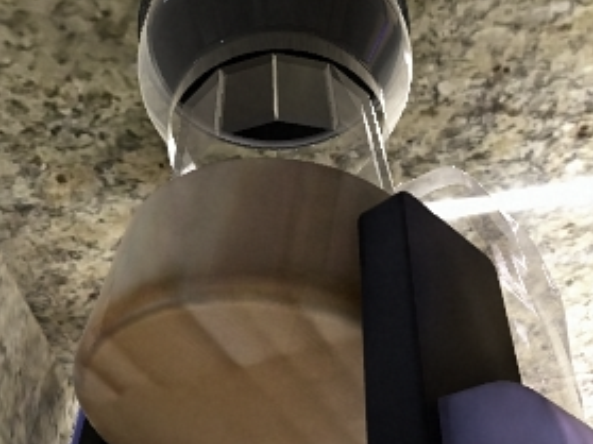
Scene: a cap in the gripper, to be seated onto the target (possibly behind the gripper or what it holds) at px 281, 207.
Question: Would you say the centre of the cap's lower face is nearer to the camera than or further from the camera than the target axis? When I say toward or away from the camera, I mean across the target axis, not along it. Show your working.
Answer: Leading end at (282, 276), target at (281, 207)
Gap along the axis ≈ 23.1 mm
Pushed straight on, it lands at (279, 181)
Its miss has a component of 25.4 px nearer to the camera
Scale that way ≈ 4.12 px/mm
Offset = 25.4 / 4.12 = 6.2 mm
Answer: nearer

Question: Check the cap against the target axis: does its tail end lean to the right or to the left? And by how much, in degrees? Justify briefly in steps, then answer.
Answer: Leading end at (282, 276)
20 mm back along its center line: (264, 395)
If it were straight, that would be at (285, 391)
The difference has a component of 21.8 px to the left
At about 7.63 px/mm, that's 21.8 / 7.63 = 2.9 mm
Its tail end leans asin(2.9 / 20) = 8° that way, so its leading end points to the right
Answer: left, 8°
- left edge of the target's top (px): (165, 212)
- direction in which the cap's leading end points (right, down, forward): [0.06, -0.58, 0.81]
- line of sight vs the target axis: 42°
